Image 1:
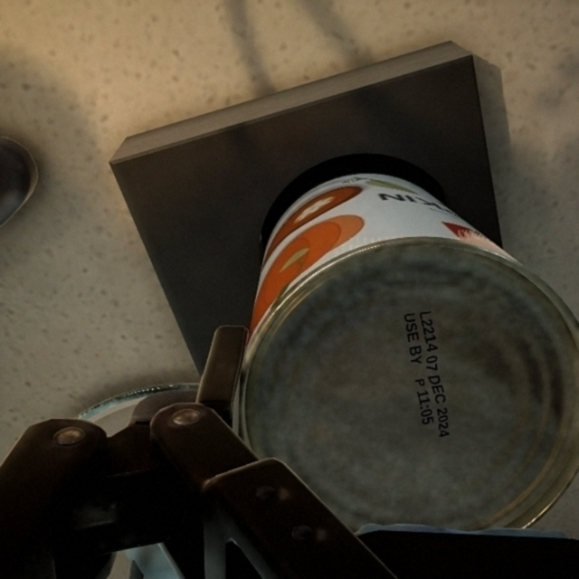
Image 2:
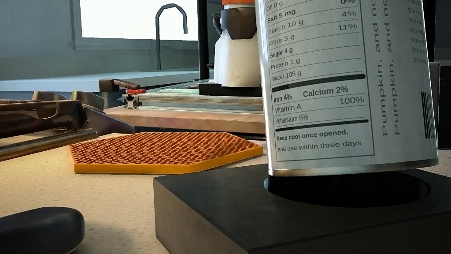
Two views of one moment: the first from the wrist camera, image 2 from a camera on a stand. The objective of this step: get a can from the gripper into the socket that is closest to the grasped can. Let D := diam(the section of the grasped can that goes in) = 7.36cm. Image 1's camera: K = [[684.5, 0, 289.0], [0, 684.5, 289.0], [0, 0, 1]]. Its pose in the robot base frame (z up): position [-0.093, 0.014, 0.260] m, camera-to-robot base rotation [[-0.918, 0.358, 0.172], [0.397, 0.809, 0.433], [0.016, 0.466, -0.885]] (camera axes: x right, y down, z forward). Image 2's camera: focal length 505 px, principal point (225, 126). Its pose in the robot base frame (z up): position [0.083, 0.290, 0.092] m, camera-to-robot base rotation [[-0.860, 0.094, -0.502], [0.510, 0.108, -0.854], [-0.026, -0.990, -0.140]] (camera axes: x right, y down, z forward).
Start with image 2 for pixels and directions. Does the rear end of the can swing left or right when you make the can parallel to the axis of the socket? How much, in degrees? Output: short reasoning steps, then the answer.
Leading end at (350, 169)
50 mm back along its center line: (340, 59)
If it were straight, that would be at (351, 57)
The difference has a component of 10.9 px left
At about 2.31 px/mm, that's 10.9 / 2.31 = 4.7 mm
Its rear end leans asin(4.7 / 50) = 5° that way, so its leading end points right
So: 5 degrees right
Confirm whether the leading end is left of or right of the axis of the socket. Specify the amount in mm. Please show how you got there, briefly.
Leading end at (350, 169), socket at (344, 183)
Gap along the axis ≈ 7.6 mm
Pushed straight in, it lands at (350, 186)
Its miss has a component of 6.2 px right
Scale that way ≈ 2.26 px/mm
Offset = 6.2 / 2.26 = 2.7 mm
So: 2.7 mm right
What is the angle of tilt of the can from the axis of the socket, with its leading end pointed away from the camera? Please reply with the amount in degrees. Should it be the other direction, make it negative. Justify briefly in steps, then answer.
If it were straight, the can would be seen about 77° from end-on
It's seen about 87° from end-on
Its rear end leans 87 - 77 = 10° away from the camera, so its leading end points towards the camera
So: -10
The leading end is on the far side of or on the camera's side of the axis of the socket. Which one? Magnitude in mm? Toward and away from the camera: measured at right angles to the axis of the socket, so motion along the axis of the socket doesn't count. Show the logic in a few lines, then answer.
Image 2: leading end at (350, 169), socket at (344, 183)
Image 1: leading end at (364, 275), socket at (360, 252)
Let g be the gap along the axis, d the offset away from image 2's camera, and s the offset to the right in image 2
s ≈ 2.8 mm
In image 2 it looks 6.1 mm out along the axis: 0.97 g + 0.25 d = 6.1
In image 1 it looks 8.3 mm out along the axis: 0.43 g - 0.72 d + 0.54 s = 8.3
Solving: g = 7.6 mm, d = -4.9 mm
So: 4.9 mm to the camera's side
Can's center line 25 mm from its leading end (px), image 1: (371, 295)
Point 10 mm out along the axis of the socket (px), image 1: (363, 264)
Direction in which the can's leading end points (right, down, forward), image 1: [0.01, -0.28, 0.96]
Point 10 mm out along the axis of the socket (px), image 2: (344, 162)
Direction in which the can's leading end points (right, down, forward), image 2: [0.08, 1.00, -0.06]
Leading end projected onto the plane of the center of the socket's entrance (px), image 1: (361, 266)
